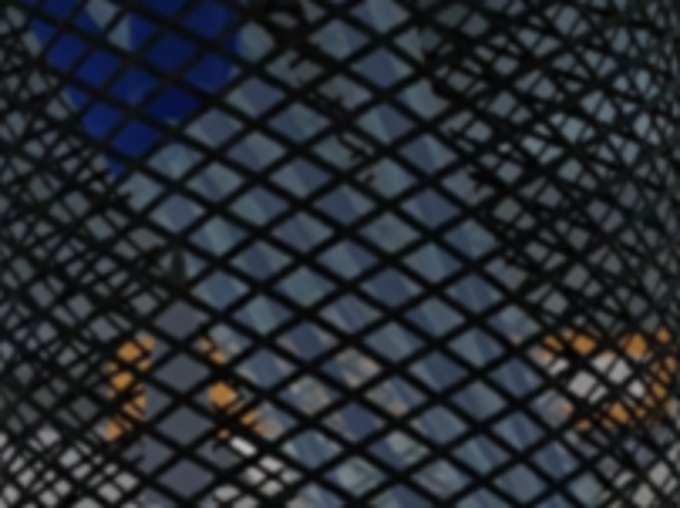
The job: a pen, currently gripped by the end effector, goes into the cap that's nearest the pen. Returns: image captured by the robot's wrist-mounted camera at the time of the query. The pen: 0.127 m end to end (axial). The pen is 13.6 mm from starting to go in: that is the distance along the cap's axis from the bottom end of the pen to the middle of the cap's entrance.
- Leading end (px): x=178, y=236
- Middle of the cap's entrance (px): x=176, y=102
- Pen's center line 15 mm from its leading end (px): x=177, y=401
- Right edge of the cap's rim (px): x=215, y=104
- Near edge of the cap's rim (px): x=176, y=85
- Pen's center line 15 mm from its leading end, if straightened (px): x=175, y=398
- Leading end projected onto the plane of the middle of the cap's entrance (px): x=180, y=85

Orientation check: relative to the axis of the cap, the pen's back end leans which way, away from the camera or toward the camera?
Away

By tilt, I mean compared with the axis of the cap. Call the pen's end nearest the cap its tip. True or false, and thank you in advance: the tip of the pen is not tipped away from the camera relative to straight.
True

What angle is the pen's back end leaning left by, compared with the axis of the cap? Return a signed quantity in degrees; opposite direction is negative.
-1

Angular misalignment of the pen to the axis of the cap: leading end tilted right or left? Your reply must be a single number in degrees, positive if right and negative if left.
-1

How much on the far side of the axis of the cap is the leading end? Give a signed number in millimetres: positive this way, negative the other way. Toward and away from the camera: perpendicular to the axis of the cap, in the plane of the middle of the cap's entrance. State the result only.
-4

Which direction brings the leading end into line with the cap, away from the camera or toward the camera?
Away
